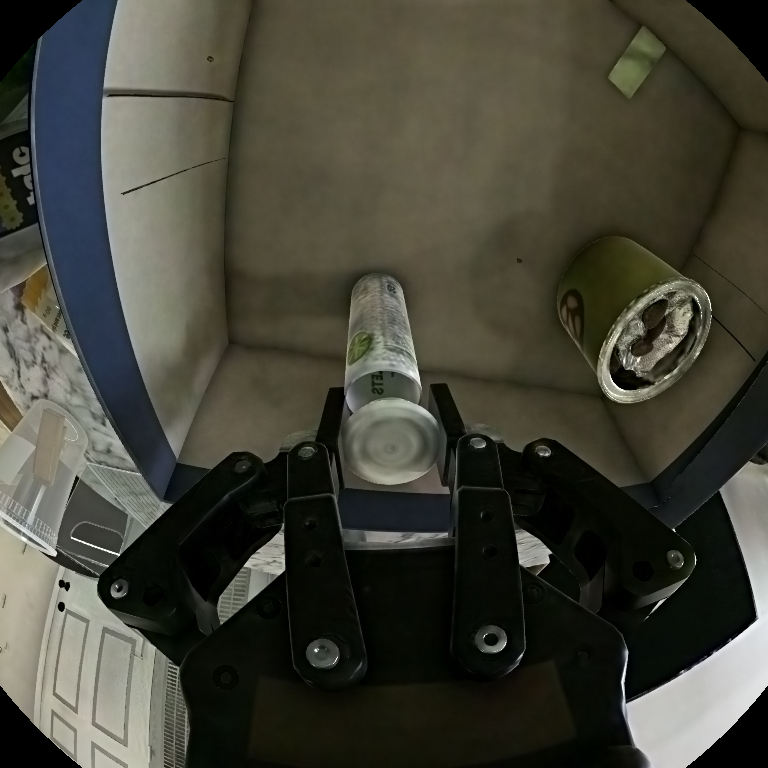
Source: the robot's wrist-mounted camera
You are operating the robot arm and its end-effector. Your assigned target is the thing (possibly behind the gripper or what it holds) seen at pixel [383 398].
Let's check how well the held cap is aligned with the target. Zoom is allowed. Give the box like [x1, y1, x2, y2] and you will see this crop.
[280, 320, 450, 490]
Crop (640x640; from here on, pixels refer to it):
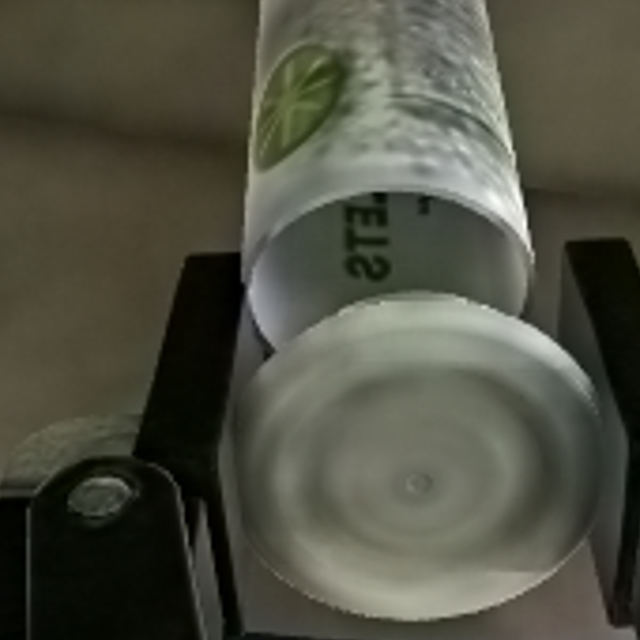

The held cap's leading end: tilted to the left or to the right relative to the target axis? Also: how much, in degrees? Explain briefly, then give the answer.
Leading end at [414, 415]
10 mm back along its center line: [418, 478]
If it were straight, that would be at [420, 499]
The difference has a component of 0.2 px to the left
At about 11.07 px/mm, that's 0.2 / 11.07 = 0.0 mm
Its tail end leans asin(0.0 / 10) = 0° that way
Answer: 0°

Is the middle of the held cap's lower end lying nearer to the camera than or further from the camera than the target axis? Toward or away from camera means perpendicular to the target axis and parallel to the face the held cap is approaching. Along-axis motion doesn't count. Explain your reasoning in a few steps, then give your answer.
Leading end at [414, 415], target at [388, 296]
Gap along the axis ≈ 11.8 mm
Pushed straight in, it lands at [407, 325]
Its miss has a component of 30.4 px further from the camera
Scale that way ≈ 6.83 px/mm
Offset = 30.4 / 6.83 = 4.5 mm
Answer: further

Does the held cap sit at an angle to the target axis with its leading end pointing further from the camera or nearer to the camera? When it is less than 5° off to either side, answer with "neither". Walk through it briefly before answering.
If it were straight, the held cap would be seen about 51° from end-on
It's seen about 35° from end-on
Its tail end leans 51 - 35 = 16° nearer to the camera, so its leading end points further from the camera
Answer: further
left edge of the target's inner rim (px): [249, 305]
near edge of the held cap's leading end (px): [406, 291]
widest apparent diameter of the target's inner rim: 277 px
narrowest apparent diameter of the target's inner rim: 193 px
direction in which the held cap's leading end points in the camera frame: [-0.03, -0.46, 0.89]
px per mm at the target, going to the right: 10.0
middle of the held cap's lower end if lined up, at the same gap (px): [393, 386]
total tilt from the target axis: 16°
